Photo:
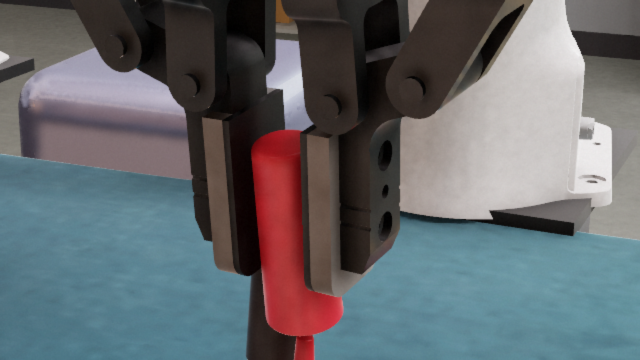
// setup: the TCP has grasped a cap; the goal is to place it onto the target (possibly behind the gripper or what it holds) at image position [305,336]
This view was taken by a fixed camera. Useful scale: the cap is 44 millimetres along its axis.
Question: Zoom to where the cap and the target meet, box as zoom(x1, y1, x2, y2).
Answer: zoom(220, 160, 420, 360)
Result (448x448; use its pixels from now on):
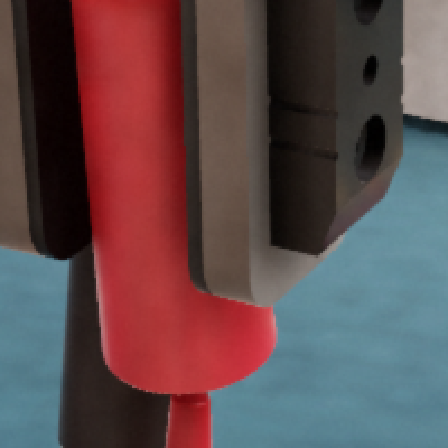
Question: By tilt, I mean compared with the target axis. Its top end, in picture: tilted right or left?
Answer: left
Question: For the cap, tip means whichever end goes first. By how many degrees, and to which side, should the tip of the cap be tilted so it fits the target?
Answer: 6.1° to the left
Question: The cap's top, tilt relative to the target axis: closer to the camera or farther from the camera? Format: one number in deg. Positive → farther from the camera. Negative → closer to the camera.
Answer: -10.3
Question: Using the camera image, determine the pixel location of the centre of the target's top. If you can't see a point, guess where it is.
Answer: (190, 395)
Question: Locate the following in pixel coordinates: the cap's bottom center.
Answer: (189, 344)
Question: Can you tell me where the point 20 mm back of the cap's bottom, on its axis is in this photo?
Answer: (169, 176)
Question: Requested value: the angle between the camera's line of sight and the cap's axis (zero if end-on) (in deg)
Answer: 55.6
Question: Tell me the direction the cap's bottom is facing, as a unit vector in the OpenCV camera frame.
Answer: [0.09, 0.87, 0.48]
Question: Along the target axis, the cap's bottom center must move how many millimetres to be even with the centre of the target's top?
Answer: 6 mm
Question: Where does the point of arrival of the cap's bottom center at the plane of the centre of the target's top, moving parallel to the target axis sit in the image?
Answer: (189, 395)
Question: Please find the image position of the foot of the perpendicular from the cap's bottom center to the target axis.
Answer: (190, 344)
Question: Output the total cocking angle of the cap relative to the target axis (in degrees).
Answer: 11.9
